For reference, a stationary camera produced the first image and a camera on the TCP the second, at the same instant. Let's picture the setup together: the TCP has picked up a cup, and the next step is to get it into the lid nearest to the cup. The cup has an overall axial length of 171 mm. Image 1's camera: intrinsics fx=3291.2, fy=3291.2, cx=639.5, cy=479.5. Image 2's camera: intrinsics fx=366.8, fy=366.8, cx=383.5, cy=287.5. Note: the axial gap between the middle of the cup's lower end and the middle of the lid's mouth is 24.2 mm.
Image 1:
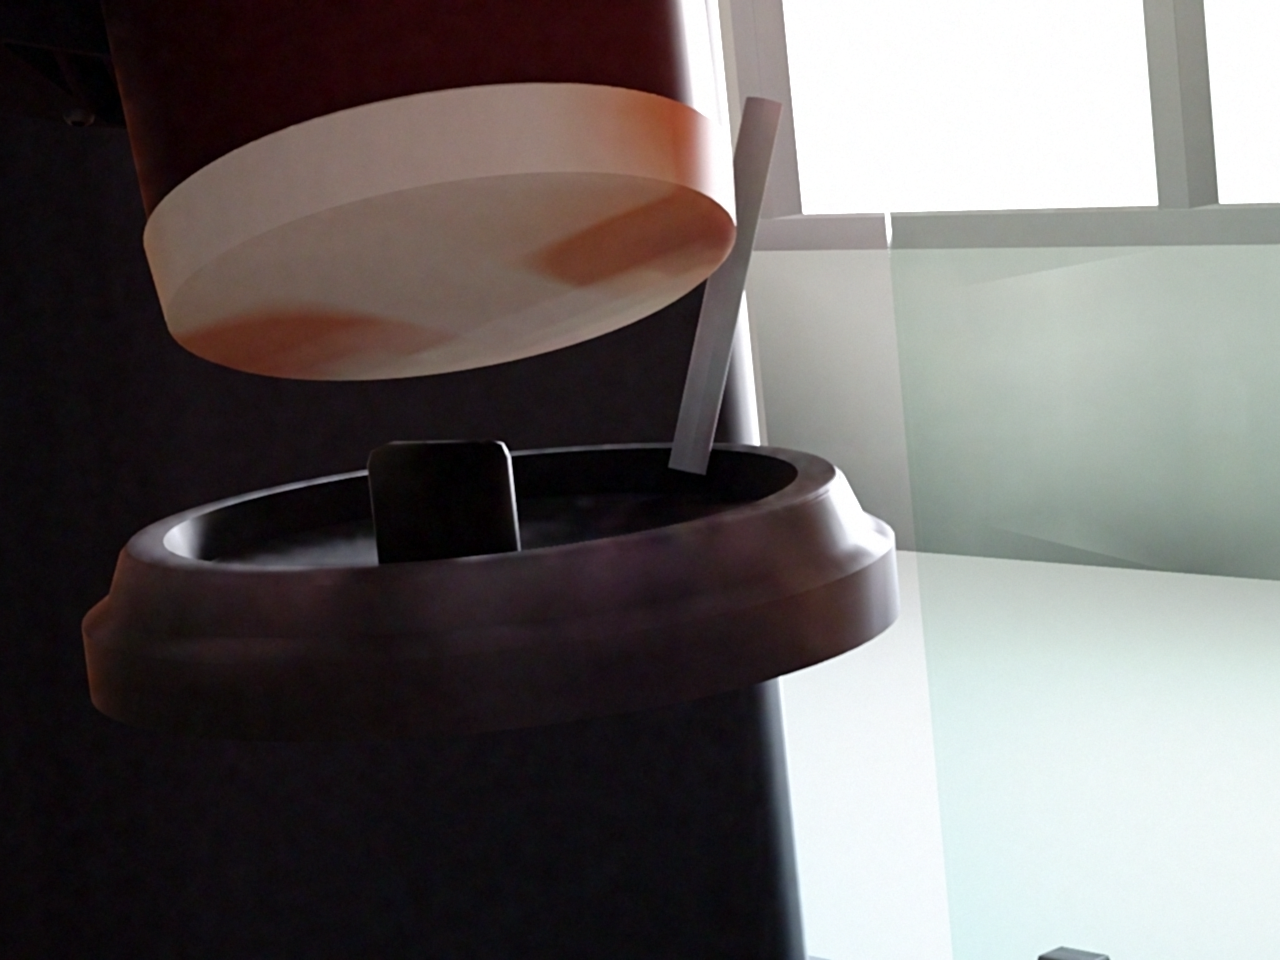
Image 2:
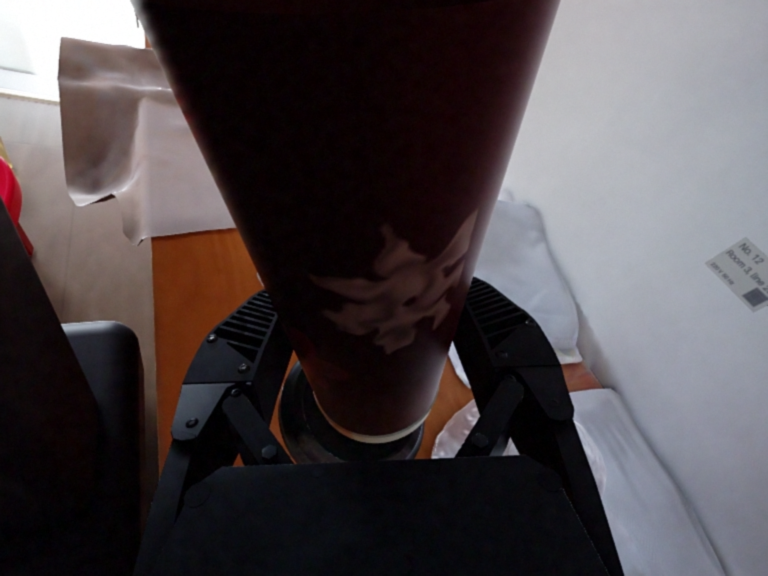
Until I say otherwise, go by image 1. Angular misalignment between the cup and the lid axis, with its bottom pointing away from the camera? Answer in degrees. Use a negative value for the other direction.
-23
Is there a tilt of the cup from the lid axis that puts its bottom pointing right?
Yes
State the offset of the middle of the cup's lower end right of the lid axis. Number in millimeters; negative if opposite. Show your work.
Bottom at [454, 288], lid at [481, 502]
Gap along the axis ≈ 24.2 mm
Pushed straight in, it lands at [478, 502]
Its miss has a component of 3.5 px left
Scale that way ≈ 8.93 px/mm
Offset = 3.5 / 8.93 = 0.4 mm
=> -0.4
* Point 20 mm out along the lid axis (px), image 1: [462, 325]
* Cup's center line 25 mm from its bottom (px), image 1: [419, 81]
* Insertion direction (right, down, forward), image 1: [0.10, 0.98, 0.15]
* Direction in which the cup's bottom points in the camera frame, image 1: [0.17, 0.95, -0.25]
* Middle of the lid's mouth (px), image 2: [361, 400]
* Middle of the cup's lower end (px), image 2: [376, 384]
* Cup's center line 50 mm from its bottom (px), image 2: [373, 328]
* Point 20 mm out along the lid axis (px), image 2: [374, 386]
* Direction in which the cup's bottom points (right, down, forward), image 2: [0.02, 0.69, 0.73]
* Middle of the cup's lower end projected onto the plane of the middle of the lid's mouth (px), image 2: [361, 400]
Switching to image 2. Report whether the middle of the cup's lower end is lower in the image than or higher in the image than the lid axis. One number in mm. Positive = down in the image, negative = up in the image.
0.4
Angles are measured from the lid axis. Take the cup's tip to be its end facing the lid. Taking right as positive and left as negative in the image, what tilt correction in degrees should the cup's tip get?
-23°
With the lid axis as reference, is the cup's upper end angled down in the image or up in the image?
Up
